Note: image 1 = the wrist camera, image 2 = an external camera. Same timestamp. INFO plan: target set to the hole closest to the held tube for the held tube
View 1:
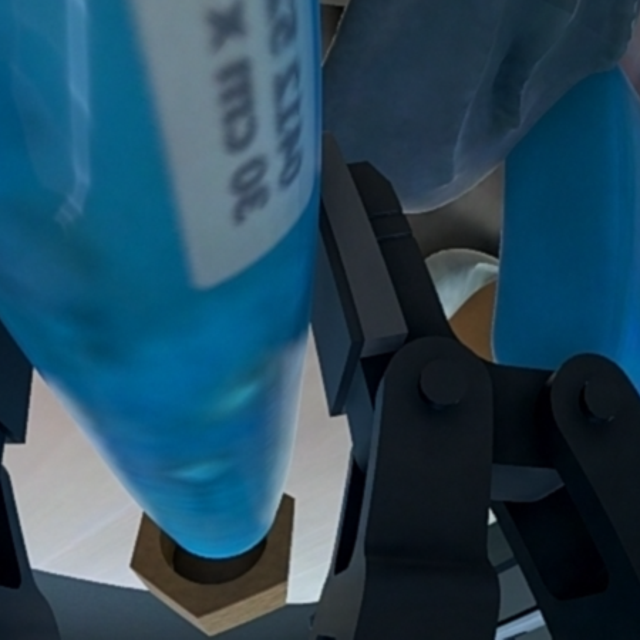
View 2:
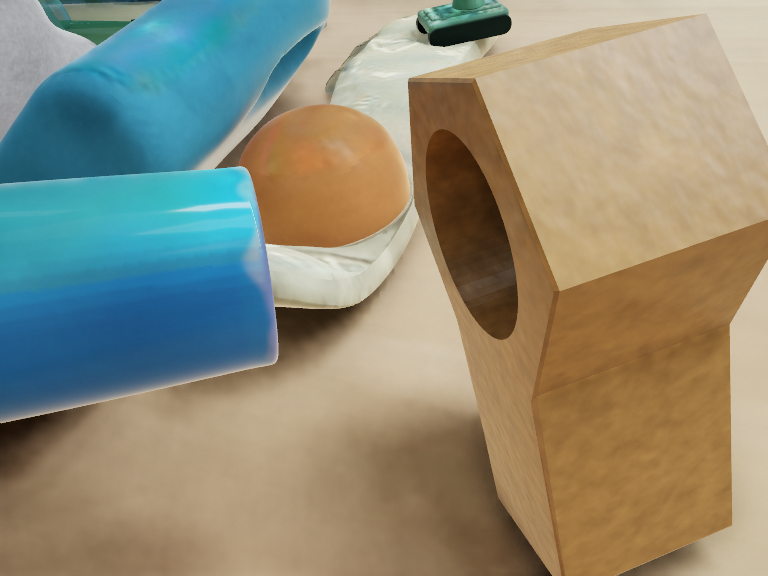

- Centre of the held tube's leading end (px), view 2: [262, 265]

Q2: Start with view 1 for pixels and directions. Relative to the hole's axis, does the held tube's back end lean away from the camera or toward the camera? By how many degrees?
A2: Toward, 10°

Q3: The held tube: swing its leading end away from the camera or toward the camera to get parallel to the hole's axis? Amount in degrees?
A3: Toward, 10°

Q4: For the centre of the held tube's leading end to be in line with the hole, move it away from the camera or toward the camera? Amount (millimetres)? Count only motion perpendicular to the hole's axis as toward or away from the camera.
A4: Away, 5.7 mm
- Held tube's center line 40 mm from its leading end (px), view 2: [64, 294]
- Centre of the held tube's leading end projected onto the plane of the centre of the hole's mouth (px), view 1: [229, 541]
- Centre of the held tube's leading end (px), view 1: [219, 503]
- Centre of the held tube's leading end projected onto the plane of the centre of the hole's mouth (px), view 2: [453, 206]
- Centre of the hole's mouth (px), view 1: [213, 534]
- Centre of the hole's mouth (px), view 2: [466, 236]
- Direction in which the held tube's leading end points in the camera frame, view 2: [0.96, -0.15, 0.24]
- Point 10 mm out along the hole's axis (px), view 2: [425, 250]
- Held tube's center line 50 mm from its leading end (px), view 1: [209, 464]

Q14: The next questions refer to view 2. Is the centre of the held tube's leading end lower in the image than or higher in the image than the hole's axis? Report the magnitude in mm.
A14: Higher, 7.6 mm

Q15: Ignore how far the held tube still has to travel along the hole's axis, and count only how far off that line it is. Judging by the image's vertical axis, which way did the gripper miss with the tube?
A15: Up
